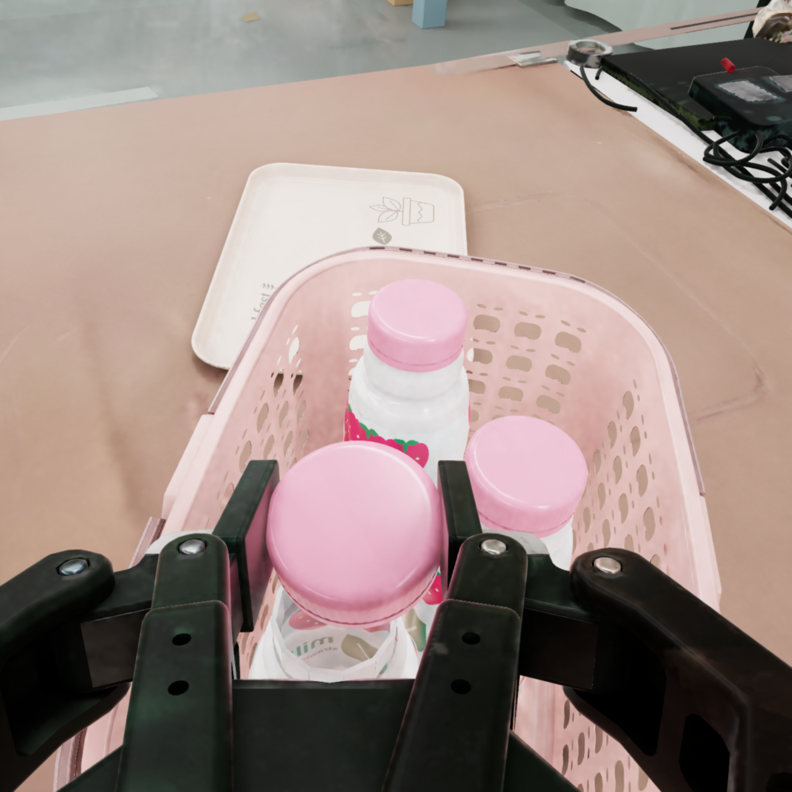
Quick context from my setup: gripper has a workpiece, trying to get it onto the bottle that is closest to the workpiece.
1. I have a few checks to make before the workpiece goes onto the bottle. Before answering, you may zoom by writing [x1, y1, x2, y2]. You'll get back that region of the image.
[160, 380, 490, 710]
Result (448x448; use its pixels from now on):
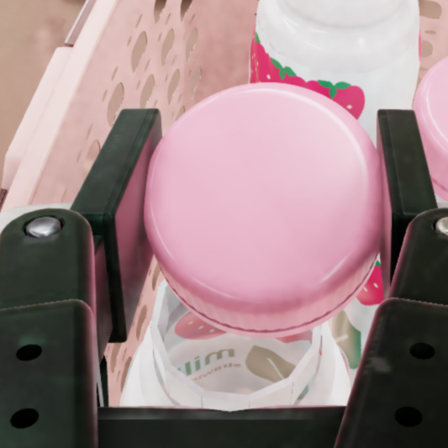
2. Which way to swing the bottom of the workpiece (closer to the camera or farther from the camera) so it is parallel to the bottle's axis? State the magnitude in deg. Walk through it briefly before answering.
If it were straight, the workpiece would be seen about 30° from end-on
It's seen about 21° from end-on
Its back end leans 30 - 21 = 9° closer to the camera, so its bottom points farther from the camera
Answer: Closer, 9°
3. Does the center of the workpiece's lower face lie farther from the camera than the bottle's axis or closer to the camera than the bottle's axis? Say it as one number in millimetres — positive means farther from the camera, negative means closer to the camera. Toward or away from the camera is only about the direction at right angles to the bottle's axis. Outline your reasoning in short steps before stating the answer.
Bottom at (268, 220), bottle at (237, 314)
Gap along the axis ≈ 31.9 mm
Pushed straight on, it lands at (265, 303)
Its miss has a component of 11.1 px farther from the camera
Scale that way ≈ 4.74 px/mm
Offset = 11.1 / 4.74 = 2.3 mm
Answer: +2.3
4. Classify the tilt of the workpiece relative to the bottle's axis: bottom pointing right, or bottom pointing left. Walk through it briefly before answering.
Bottom at (268, 220)
10 mm back along its center line: (265, 199)
If it were straight, that would be at (269, 189)
The difference has a component of 4.1 px left
At about 6.0 px/mm, that's 4.1 / 6.0 = 0.7 mm
Its back end leans asin(0.7 / 10) = 4° that way, so its bottom points right
Answer: Right
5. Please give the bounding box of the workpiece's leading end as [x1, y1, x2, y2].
[153, 118, 382, 337]
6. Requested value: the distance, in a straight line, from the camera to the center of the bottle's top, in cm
19.3 cm
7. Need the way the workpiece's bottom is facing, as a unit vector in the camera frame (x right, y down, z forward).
[0.00, 0.54, 0.84]
